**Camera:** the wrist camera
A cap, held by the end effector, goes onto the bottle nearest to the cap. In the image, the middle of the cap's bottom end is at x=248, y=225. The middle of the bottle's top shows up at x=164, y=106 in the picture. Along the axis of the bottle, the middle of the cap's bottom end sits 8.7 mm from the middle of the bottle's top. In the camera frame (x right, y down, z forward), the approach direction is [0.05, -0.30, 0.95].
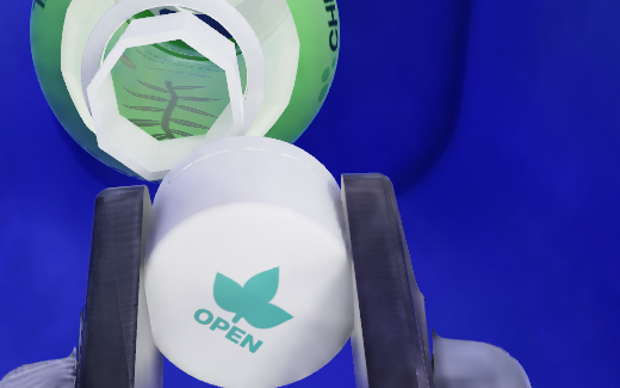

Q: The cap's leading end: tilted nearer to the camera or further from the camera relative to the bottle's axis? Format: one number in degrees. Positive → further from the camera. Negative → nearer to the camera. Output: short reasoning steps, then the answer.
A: If it were straight, the cap would be seen about 22° from end-on
It's seen about 30° from end-on
Its back end leans 30 - 22 = 8° further from the camera, so its leading end points nearer to the camera
=> -8
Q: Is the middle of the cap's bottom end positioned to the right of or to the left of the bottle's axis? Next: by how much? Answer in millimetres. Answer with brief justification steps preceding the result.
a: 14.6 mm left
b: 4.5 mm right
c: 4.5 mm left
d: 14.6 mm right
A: Leading end at x=248, y=225, bottle at x=164, y=106
Gap along the axis ≈ 8.7 mm
Pushed straight on, it lands at x=247, y=204
Its miss has a component of 92.4 px to the right
Scale that way ≈ 6.35 px/mm
Offset = 92.4 / 6.35 = 14.6 mm
=> d
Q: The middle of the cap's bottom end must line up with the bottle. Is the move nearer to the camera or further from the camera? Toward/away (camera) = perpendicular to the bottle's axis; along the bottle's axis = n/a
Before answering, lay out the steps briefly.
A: Leading end at x=248, y=225, bottle at x=164, y=106
Gap along the axis ≈ 8.7 mm
Pushed straight on, it lands at x=247, y=204
Its miss has a component of 88.7 px further from the camera
Scale that way ≈ 6.04 px/mm
Offset = 88.7 / 6.04 = 14.7 mm
=> nearer
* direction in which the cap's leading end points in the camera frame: [0.06, -0.43, 0.90]
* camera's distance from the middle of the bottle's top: 15.1 cm
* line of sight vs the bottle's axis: 16 degrees
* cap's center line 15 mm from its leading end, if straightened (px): x=249, y=266
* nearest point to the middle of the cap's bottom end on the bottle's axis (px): x=160, y=122
